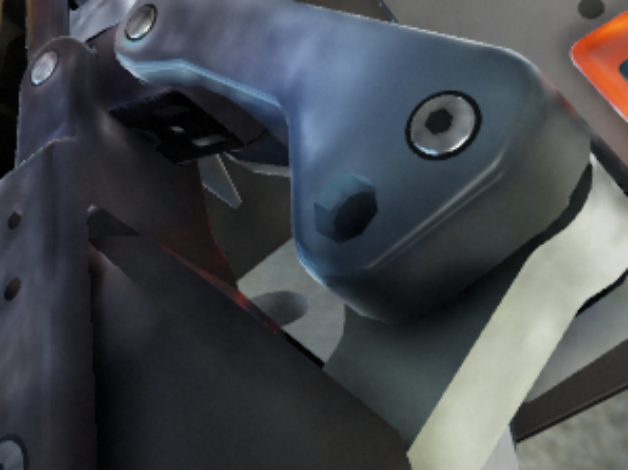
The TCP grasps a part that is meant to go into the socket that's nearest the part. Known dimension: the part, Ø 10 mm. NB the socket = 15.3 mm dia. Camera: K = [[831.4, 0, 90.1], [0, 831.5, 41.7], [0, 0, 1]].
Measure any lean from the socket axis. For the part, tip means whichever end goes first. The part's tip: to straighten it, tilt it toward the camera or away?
Toward, by 7°.

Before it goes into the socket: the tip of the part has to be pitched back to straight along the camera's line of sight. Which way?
Toward the lens

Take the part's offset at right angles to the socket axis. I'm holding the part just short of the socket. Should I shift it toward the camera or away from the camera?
I should shift it toward the camera.

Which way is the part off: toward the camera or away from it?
Away from the camera, 6 mm.

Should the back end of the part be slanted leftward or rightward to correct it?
It should be slanted rightward.

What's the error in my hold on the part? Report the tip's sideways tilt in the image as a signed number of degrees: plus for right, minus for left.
23°

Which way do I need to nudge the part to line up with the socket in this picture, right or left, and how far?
Right, 1 mm

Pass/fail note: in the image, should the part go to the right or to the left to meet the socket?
To the right

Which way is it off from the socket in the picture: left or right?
Left
